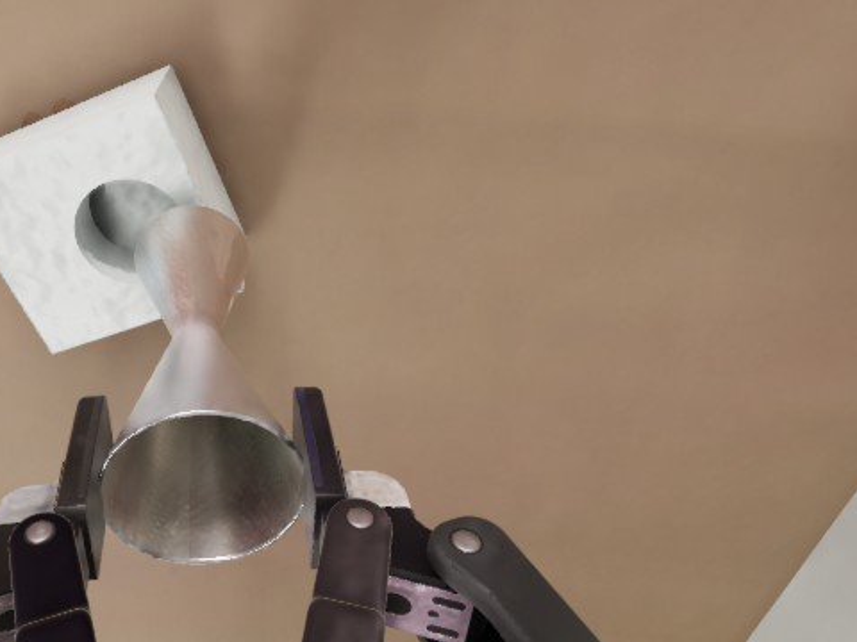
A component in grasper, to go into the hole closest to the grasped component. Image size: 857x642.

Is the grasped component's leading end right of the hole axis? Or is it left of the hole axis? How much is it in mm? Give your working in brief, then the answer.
Leading end at [192, 258], hole at [130, 233]
Gap along the axis ≈ 9.2 mm
Pushed straight in, it lands at [194, 247]
Its miss has a component of 64.7 px right
Scale that way ≈ 2.65 px/mm
Offset = 64.7 / 2.65 = 24.4 mm
=> 24.4 mm right
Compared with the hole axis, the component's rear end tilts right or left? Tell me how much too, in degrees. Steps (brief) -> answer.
Leading end at [192, 258]
50 mm back along its center line: [195, 332]
If it were straight, that would be at [176, 332]
The difference has a component of 18.2 px right
At about 3.25 px/mm, that's 18.2 / 3.25 = 5.6 mm
Its rear end leans asin(5.6 / 50) = 6° that way, so its leading end points left
=> 6° right
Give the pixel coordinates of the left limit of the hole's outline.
[75, 216]
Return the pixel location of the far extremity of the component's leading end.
[176, 305]
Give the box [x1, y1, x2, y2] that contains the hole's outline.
[74, 179, 188, 283]
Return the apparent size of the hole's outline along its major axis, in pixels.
116
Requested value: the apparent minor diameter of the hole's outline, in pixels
102
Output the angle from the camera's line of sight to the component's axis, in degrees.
27
